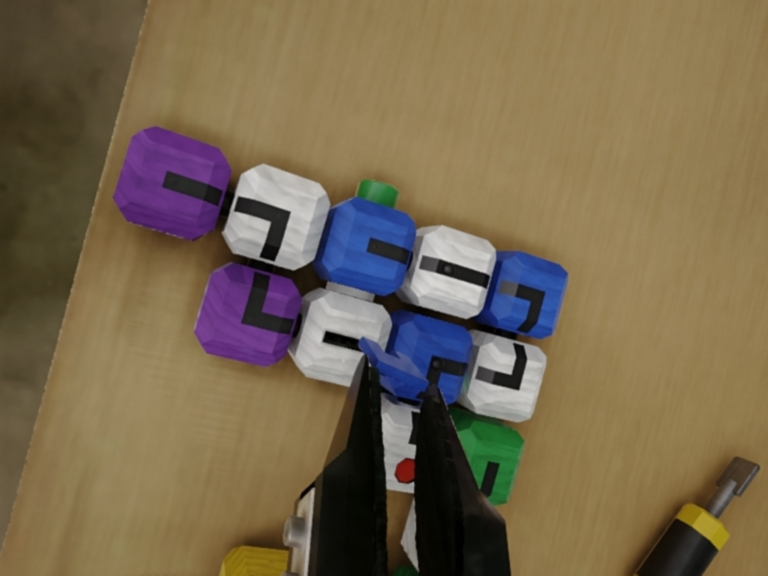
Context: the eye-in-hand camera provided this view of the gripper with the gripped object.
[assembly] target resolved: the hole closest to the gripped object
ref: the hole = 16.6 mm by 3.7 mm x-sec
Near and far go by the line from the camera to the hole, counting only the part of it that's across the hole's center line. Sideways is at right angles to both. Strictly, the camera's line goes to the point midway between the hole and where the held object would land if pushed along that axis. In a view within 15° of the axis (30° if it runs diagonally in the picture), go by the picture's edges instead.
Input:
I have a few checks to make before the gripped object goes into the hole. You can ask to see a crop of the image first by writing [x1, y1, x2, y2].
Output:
[300, 280, 430, 410]
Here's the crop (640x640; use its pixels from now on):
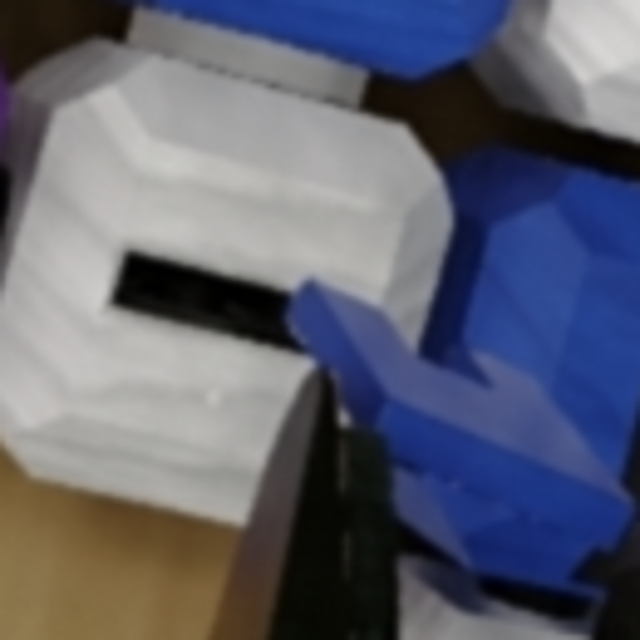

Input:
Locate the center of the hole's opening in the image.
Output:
(240,309)

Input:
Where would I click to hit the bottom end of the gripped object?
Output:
(398,331)

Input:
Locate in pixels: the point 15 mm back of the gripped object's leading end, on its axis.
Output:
(466,425)

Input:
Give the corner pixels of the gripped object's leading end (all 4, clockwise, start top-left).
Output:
(298,267), (510,362), (494,392), (282,298)

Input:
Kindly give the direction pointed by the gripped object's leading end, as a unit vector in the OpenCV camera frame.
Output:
[-0.26, -0.25, 0.93]

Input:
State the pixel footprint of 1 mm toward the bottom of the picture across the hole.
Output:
15.4

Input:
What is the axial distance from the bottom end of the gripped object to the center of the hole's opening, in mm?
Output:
16.4

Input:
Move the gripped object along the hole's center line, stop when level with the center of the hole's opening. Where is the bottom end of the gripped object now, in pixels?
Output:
(321,290)

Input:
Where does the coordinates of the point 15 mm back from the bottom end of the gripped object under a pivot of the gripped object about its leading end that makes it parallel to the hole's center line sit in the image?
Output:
(482,375)

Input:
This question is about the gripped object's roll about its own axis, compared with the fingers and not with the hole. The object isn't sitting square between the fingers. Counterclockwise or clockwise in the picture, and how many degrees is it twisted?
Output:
Clockwise, 8.3°

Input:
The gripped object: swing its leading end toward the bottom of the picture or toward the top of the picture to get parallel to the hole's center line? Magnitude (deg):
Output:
10.9 deg down

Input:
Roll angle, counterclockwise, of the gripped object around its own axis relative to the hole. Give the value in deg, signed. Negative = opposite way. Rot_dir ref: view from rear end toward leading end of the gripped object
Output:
-8.9

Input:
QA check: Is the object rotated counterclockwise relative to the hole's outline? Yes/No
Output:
No

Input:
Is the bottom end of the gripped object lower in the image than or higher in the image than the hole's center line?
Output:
Higher

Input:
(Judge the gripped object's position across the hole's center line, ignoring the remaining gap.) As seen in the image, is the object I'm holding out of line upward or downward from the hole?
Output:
upward

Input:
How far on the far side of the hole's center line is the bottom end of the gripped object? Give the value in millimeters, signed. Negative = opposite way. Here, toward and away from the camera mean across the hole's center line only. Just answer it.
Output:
4.3
